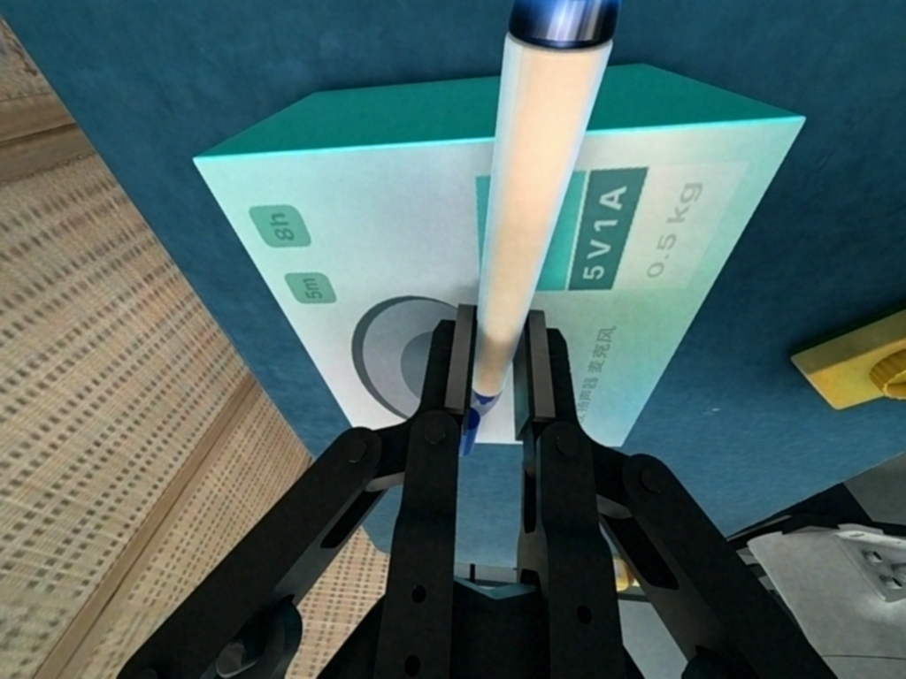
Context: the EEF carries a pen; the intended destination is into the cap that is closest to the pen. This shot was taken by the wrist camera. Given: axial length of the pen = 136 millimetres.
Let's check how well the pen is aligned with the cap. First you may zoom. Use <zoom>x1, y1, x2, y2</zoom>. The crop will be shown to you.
<zoom>420, 350, 520, 450</zoom>
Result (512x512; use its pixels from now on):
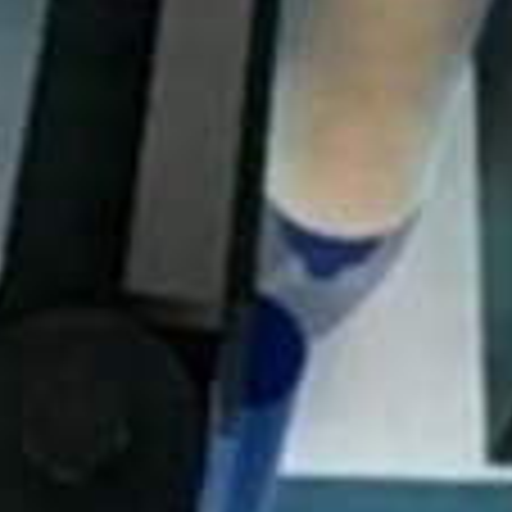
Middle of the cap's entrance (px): [236, 346]
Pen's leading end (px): [323, 261]
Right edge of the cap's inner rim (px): [302, 361]
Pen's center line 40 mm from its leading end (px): [367, 49]
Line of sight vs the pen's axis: 23°
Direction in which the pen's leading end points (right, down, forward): [0.00, 0.55, 0.83]
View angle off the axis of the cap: 32°
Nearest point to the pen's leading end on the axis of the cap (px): [249, 271]
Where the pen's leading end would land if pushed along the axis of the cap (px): [306, 336]

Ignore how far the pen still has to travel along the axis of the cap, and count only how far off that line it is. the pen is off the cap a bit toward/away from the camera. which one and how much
away, 2.9 mm

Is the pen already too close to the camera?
No

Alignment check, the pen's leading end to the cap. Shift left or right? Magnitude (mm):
Left, 6.6 mm

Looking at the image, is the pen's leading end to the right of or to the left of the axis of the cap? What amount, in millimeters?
Right, 6.6 mm

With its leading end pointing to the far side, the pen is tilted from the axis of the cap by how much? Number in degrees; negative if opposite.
12

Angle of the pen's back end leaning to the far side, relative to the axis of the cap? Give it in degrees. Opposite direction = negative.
-12

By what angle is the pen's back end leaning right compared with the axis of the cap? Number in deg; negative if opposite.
-1
